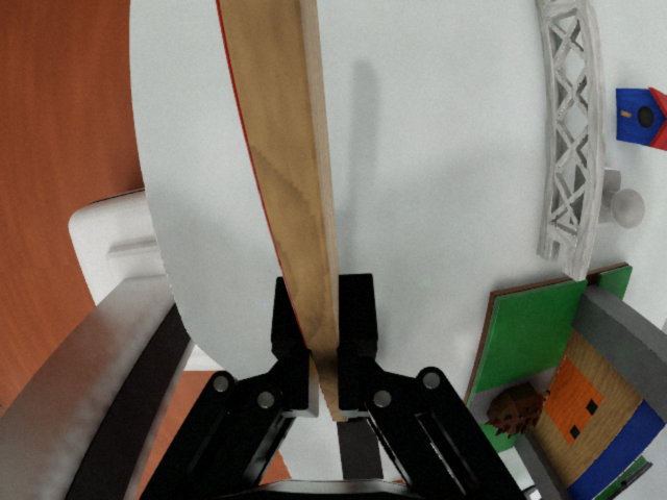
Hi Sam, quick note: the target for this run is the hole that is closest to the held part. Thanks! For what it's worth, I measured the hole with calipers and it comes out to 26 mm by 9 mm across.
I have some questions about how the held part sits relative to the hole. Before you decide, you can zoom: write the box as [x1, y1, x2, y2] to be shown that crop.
[240, 290, 390, 440]
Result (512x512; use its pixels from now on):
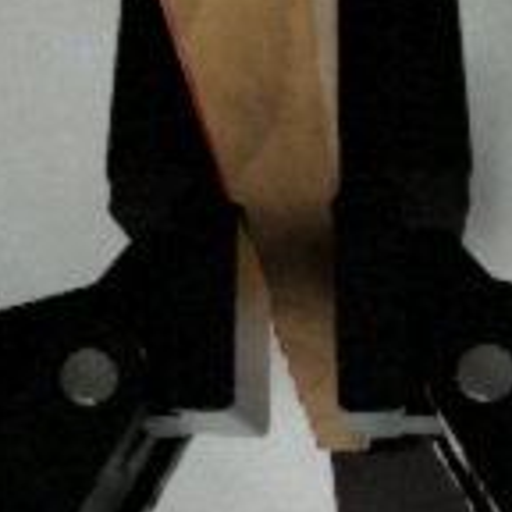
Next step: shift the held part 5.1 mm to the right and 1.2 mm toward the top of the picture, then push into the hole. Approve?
Not yet. Tilt the held part's back end 3 degrees toward the bottom of the picture, pivoting on its leading end. Turn it 6 degrees anticlockwise, as seen from its back end. Then make that move, and push it straight in.
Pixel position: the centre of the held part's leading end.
[343, 367]
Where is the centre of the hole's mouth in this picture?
[380, 362]
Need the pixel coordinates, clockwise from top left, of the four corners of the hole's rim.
[337, 280], [399, 272], [425, 446], [359, 454]
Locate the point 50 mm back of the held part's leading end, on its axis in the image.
[319, 231]
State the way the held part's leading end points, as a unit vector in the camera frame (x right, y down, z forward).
[0.06, 0.68, 0.73]
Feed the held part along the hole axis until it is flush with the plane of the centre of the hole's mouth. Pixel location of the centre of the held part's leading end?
[343, 371]
